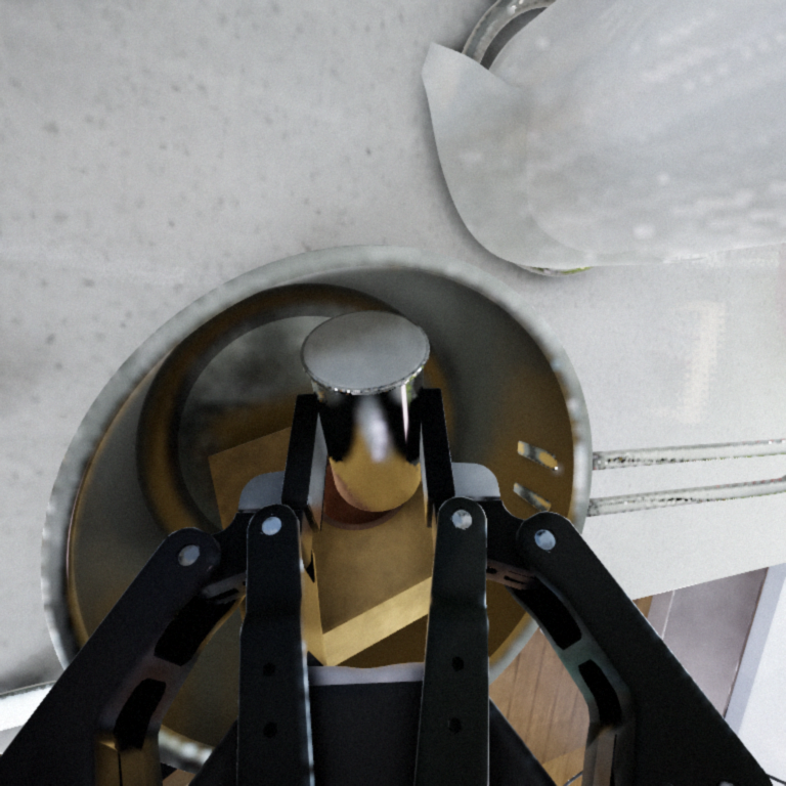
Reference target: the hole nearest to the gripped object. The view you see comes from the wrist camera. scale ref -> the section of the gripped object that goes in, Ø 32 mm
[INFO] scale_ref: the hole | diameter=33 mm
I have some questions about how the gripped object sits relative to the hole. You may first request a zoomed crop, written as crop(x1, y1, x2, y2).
crop(230, 250, 510, 530)
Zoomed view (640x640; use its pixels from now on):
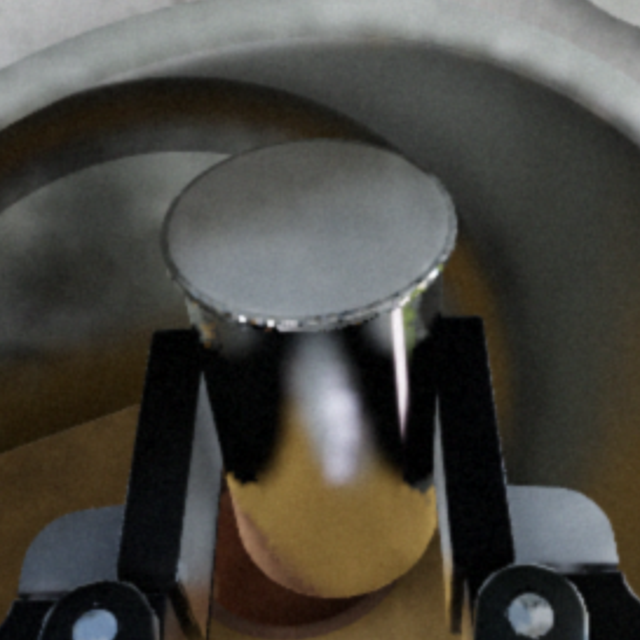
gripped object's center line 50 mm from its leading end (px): (314, 282)
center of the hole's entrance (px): (295, 537)

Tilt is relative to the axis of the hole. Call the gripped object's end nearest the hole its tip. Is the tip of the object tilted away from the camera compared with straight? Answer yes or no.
yes

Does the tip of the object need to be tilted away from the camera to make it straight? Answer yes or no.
no
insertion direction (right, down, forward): [0.05, 0.76, 0.65]
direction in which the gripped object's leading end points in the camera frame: [0.03, 0.71, 0.70]

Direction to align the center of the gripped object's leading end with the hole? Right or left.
left

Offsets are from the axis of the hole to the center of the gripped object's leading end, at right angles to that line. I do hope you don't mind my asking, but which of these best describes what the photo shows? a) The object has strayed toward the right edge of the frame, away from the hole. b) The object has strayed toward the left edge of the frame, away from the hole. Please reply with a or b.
a
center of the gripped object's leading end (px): (338, 511)
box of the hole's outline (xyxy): [195, 462, 396, 626]
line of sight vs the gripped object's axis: 35°
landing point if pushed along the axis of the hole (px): (340, 531)
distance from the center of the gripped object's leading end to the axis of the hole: 7.4 mm
